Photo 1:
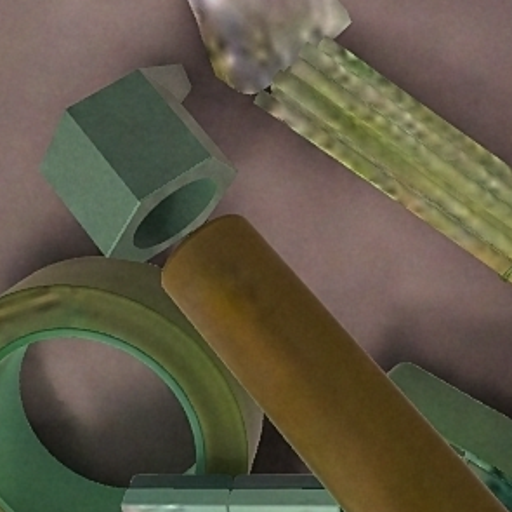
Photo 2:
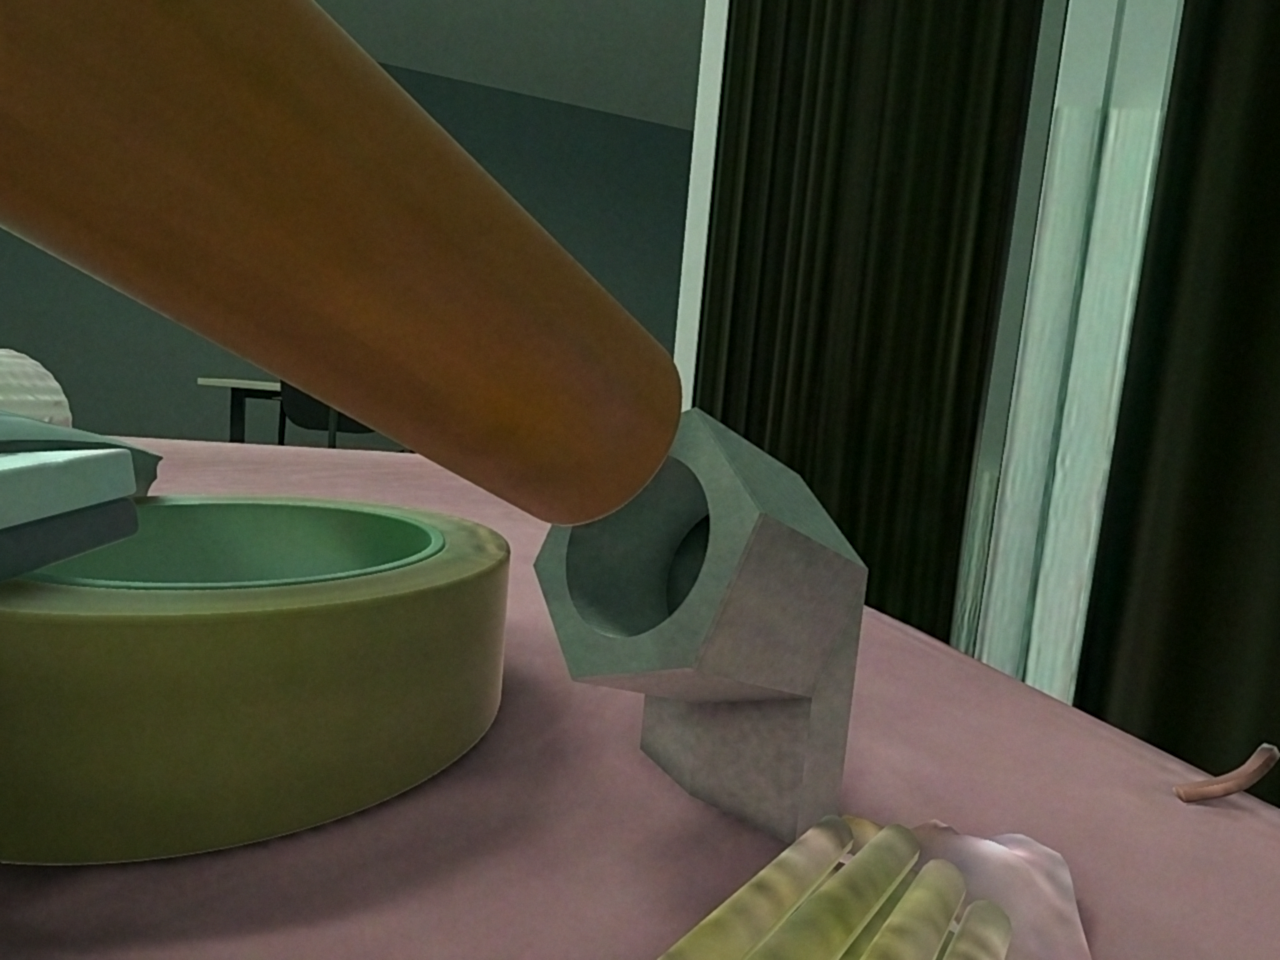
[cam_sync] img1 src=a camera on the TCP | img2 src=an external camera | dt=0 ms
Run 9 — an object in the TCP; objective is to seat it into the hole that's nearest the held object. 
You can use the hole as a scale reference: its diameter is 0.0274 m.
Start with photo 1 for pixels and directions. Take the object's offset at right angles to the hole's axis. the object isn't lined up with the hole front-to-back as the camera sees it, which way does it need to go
back, away from the camera
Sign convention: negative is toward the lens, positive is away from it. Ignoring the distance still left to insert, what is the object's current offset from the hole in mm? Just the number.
-11.8
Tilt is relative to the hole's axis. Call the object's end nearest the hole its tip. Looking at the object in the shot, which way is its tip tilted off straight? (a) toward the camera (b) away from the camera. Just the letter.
b
